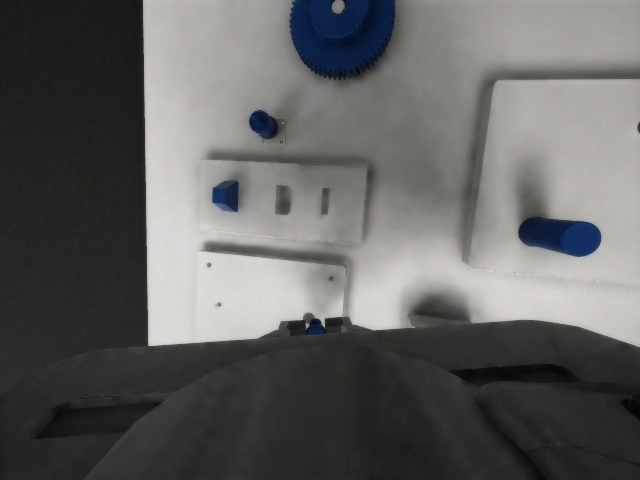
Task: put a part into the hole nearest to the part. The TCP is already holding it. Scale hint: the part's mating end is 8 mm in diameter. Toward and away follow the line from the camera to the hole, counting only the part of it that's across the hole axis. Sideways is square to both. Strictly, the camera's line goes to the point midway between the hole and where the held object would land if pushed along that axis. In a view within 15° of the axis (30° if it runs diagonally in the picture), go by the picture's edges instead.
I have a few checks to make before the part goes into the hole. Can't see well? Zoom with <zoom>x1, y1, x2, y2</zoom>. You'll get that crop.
<zoom>260, 280, 360, 380</zoom>
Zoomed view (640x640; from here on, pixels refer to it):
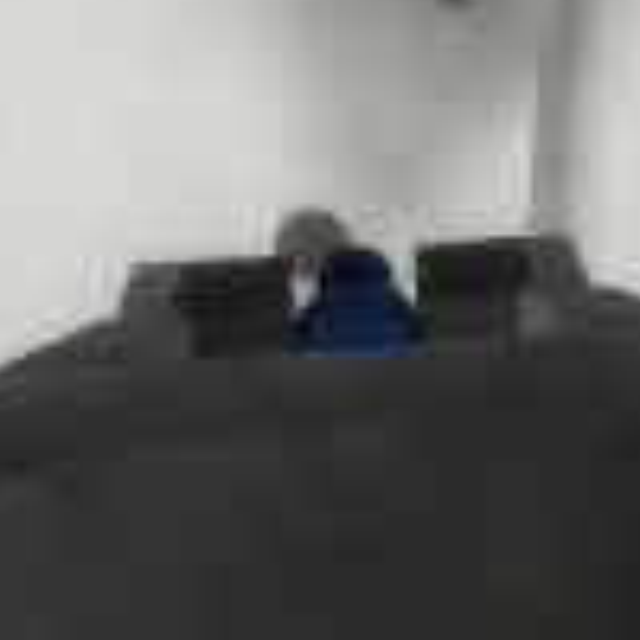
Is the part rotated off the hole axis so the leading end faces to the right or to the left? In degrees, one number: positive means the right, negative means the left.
-7
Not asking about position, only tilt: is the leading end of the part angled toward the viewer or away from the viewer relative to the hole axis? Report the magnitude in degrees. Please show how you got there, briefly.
Leading end at (355, 282)
20 mm back along its center line: (358, 344)
If it were straight, that would be at (312, 370)
The difference has a component of 42.4 px toward the viewer
At about 9.99 px/mm, that's 42.4 / 9.99 = 4.2 mm
Its back end leans asin(4.2 / 20) = 12° that way, so its leading end points away from the viewer
Answer: away, 12 degrees
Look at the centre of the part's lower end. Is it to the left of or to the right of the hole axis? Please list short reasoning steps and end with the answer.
Leading end at (355, 282), hole at (311, 245)
Gap along the axis ≈ 9.1 mm
Pushed straight in, it lands at (372, 247)
Its miss has a component of 54.6 px to the right
Scale that way ≈ 9.27 px/mm
Offset = 54.6 / 9.27 = 5.9 mm
Answer: right
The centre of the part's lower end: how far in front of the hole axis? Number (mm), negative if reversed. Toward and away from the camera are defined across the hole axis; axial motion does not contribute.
3.2
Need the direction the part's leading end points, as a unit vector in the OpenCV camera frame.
[-0.03, 0.01, 1.00]
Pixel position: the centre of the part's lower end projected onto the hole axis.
(292, 279)
